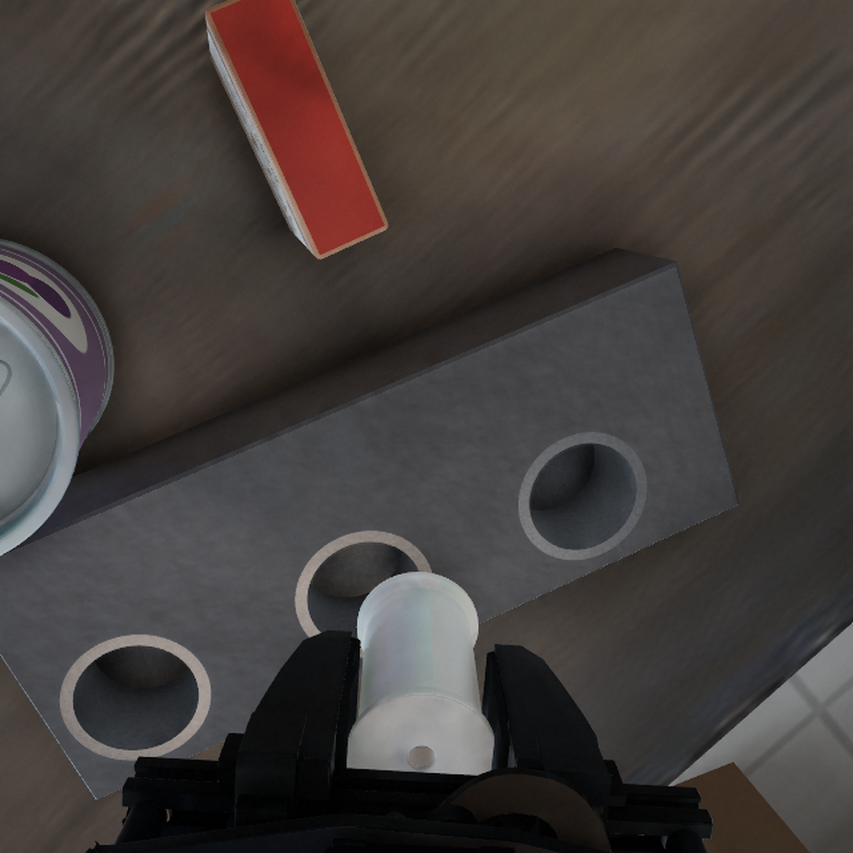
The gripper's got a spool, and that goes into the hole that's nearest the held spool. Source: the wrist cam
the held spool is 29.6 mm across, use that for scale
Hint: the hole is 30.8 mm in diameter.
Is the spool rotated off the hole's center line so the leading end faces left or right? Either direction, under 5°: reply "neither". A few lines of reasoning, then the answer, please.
Leading end at (417, 625)
30 mm back along its center line: (419, 700)
If it were straight, that would be at (446, 695)
The difference has a component of 27.2 px left
At about 4.72 px/mm, that's 27.2 / 4.72 = 5.8 mm
Its rear end leans asin(5.8 / 30) = 11° that way, so its leading end points right
Final answer: right
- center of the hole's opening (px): (365, 595)
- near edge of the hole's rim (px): (347, 546)
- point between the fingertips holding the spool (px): (421, 682)
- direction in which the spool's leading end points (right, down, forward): [-0.03, -0.32, 0.95]
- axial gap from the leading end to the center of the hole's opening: 18.7 mm
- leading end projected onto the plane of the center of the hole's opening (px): (403, 589)
